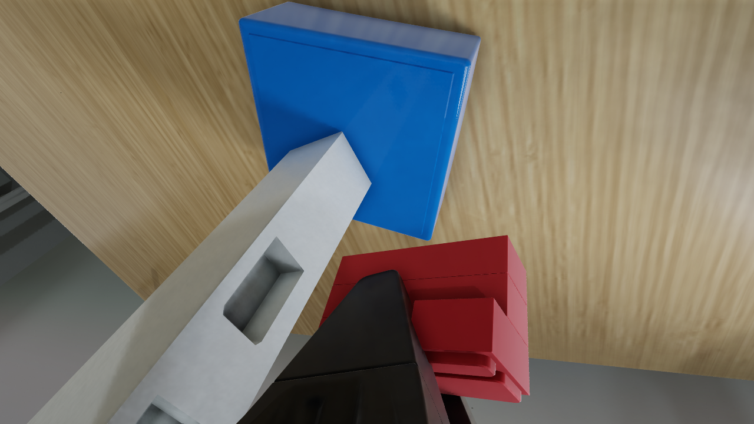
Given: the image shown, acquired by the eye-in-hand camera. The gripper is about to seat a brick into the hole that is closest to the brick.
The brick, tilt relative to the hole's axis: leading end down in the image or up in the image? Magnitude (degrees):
up, 1 degree

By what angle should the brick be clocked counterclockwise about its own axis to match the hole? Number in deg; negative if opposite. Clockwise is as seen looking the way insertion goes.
-12

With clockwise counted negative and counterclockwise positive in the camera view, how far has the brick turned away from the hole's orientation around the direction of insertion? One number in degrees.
+12°

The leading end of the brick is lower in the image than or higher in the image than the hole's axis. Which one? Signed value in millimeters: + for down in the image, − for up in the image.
+10

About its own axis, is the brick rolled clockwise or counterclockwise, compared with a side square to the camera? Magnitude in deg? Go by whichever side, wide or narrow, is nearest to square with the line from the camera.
clockwise, 25 degrees

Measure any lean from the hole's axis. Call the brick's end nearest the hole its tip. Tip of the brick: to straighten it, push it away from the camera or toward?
Toward

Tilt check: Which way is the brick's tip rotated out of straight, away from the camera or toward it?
The tip is rotated 2° away from the camera.

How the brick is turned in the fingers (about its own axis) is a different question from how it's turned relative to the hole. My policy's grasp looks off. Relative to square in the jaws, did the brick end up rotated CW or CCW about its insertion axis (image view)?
CCW

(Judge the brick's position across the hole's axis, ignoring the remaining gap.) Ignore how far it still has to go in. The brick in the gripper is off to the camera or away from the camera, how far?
To the camera, 4 mm.

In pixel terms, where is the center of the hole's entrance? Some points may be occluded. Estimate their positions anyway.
[267, 288]

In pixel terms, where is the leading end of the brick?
[343, 316]

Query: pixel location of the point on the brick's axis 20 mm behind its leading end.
[403, 316]

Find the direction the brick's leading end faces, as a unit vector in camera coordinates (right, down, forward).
[-0.82, 0.17, 0.54]

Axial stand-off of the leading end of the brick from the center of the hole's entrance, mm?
35 mm

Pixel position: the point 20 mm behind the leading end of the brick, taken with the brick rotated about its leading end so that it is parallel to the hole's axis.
[405, 314]

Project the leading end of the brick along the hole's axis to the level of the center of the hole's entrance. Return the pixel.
[259, 319]

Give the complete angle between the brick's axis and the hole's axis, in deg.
3 degrees

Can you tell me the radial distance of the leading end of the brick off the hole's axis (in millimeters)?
11 mm
